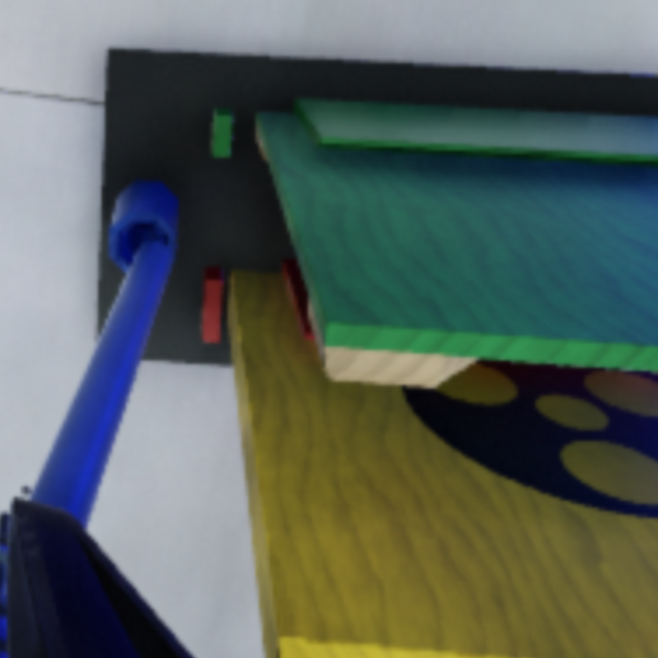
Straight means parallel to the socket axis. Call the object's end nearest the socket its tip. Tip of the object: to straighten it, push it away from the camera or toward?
Away
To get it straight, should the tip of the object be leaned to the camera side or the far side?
Lean it 2° to the far side.
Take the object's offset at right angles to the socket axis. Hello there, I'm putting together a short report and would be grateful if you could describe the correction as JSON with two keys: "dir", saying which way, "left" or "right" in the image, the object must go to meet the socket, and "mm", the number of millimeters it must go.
{"dir": "left", "mm": 3.8}
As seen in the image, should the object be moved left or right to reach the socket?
Left
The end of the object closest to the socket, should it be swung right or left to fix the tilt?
It should be swung left.
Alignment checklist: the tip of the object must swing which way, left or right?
left
